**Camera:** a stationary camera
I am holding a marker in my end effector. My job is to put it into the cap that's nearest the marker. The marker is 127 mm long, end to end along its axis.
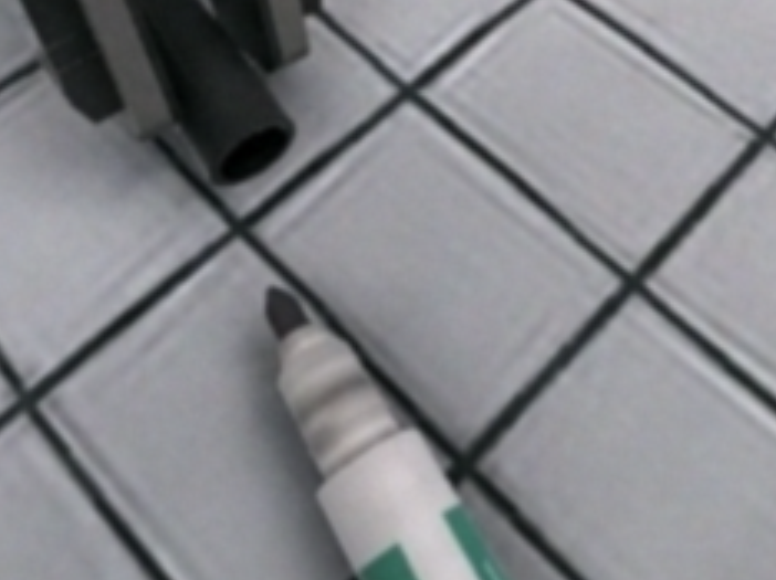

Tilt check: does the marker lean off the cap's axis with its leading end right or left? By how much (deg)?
Right, 3°
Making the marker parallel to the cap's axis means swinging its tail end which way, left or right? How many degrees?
Right, 3°
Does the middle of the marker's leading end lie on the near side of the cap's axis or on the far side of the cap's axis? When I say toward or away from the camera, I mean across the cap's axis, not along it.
Near side
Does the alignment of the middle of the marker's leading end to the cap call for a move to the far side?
Yes
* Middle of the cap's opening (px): (254, 153)
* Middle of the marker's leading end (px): (270, 287)
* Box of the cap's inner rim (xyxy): [220, 126, 287, 179]
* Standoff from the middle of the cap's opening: 19.9 mm
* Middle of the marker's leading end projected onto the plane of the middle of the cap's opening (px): (201, 180)
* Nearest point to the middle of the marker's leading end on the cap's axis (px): (325, 256)
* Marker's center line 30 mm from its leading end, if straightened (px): (395, 483)
